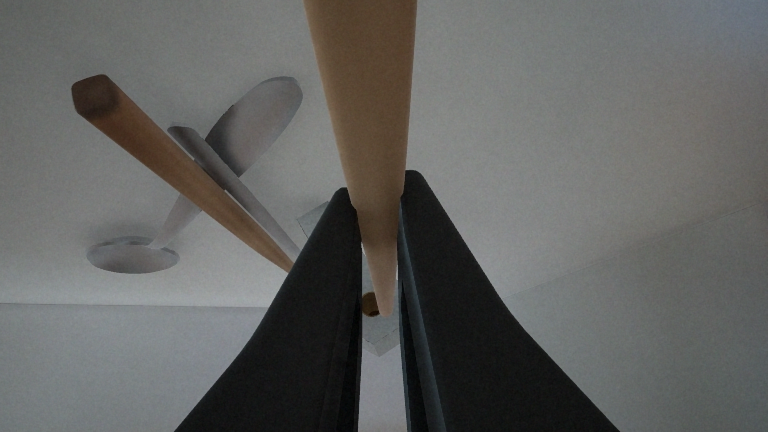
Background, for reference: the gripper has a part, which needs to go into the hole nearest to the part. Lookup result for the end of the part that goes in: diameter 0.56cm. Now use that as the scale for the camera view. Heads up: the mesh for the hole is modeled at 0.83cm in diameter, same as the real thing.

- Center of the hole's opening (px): (371, 304)
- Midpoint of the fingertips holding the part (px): (378, 207)
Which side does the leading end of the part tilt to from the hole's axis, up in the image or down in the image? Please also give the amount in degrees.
0°
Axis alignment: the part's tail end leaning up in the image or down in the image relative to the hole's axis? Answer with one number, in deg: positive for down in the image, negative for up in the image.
0
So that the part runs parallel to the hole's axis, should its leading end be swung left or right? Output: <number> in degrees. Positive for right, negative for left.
0
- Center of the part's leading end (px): (386, 310)
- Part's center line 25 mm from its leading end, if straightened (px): (384, 295)
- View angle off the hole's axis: 10°
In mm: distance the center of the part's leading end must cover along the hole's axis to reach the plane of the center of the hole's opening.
Hard to tell when looking along the axis: about 7 to 26 mm. A look from the side would settle it.
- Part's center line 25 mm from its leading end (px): (384, 295)
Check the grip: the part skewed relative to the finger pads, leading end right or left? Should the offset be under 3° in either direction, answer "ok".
ok
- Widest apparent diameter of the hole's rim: 23 px
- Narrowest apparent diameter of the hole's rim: 23 px
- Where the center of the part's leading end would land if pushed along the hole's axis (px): (386, 317)
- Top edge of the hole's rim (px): (372, 292)
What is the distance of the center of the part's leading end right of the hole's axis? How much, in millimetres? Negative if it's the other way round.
5
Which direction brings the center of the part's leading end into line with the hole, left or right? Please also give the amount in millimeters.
5 mm left
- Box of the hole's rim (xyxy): [360, 292, 383, 315]
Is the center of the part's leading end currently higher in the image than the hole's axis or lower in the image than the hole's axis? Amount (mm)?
5 mm lower
